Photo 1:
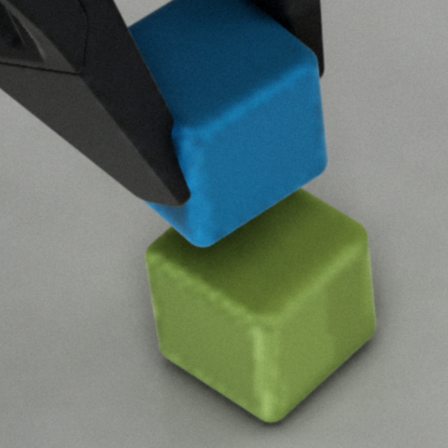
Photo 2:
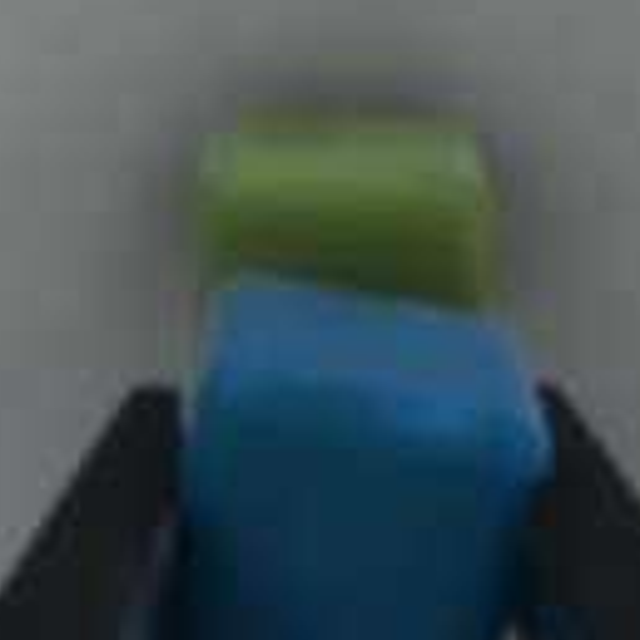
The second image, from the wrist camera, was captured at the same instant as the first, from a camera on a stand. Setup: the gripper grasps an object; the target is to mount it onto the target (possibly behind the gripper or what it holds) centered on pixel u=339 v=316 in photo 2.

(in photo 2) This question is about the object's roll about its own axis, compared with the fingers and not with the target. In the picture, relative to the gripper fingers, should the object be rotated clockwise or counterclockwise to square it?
It should be rotated counterclockwise.
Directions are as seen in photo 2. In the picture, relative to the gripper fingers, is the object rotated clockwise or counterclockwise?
It's rotated clockwise.
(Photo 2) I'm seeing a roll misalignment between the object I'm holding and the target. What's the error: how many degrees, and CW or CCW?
9° CW
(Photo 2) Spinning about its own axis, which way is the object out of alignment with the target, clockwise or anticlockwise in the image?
It's out clockwise.
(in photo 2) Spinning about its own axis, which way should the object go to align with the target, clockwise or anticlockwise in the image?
It should go anticlockwise.
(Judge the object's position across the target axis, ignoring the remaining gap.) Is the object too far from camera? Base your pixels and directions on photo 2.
Yes
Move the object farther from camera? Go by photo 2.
No
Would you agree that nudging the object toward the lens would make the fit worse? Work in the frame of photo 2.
No
